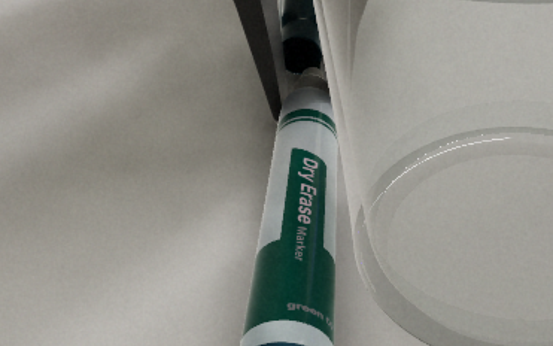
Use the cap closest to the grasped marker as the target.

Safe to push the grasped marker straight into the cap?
Not yet. Swing the grasped marker's tail end 3° away from the viewer, pivoting on its leading end. Move the grasped marker 0.5 cm to the left. Then slide it straight in.
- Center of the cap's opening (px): (299, 56)
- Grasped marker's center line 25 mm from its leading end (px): (309, 110)
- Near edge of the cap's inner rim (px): (301, 38)
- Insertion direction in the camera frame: [0.03, -0.68, 0.73]
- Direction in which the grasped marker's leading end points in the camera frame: [0.03, -0.65, 0.76]
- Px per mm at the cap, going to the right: 3.2
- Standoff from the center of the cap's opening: 0.2 cm
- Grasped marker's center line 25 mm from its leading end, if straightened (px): (310, 113)
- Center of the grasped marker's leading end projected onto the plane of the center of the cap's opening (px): (314, 61)
